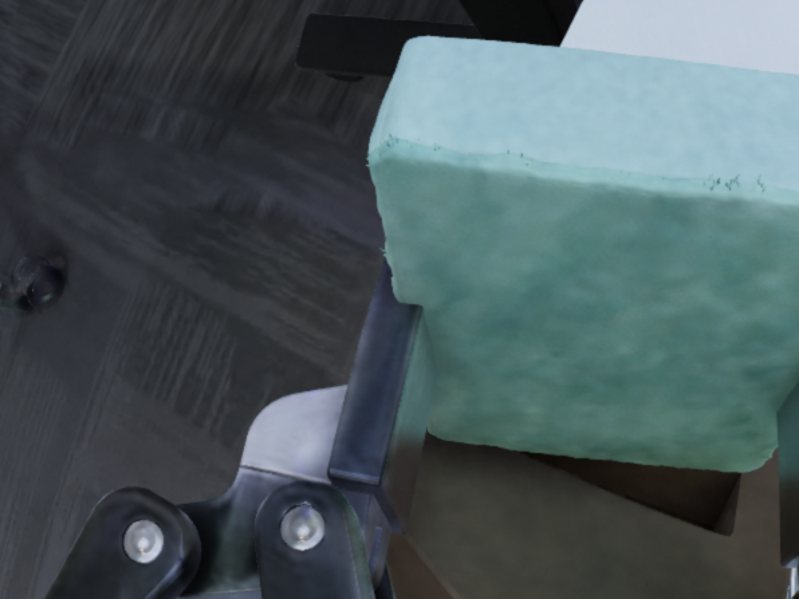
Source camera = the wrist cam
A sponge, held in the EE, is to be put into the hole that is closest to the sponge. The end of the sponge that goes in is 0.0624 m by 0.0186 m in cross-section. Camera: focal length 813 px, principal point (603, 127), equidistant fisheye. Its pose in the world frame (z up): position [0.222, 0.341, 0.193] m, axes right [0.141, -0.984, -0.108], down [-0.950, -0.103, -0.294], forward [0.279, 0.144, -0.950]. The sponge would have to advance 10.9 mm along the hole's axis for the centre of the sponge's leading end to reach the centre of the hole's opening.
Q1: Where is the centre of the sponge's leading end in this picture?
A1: (596, 421)

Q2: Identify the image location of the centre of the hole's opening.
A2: (588, 447)

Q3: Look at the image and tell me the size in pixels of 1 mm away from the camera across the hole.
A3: 3.2

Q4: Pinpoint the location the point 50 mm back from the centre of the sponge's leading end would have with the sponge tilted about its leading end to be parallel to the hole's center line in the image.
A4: (672, 183)

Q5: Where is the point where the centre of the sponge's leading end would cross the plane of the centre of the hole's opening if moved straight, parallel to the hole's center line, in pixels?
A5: (583, 461)

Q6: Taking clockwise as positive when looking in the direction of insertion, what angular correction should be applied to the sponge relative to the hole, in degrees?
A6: 18°

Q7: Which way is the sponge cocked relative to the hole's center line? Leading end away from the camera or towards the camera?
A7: away

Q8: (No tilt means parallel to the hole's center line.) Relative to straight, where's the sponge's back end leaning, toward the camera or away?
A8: It's leaning toward the camera.

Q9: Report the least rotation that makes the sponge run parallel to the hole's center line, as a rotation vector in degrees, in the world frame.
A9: [6, 28, 1]

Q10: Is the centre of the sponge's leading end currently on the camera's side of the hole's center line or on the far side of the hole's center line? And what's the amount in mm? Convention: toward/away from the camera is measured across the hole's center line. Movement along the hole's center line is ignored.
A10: camera's side, 4.6 mm

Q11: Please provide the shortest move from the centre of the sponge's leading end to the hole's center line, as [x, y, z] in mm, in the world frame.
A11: [2.5, -0.1, -3.9]

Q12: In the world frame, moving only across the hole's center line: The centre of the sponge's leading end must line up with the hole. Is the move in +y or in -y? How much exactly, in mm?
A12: -y, 0.1 mm

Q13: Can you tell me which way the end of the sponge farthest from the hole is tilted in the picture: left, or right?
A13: Left

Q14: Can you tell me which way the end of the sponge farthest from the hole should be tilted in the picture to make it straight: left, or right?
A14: Right
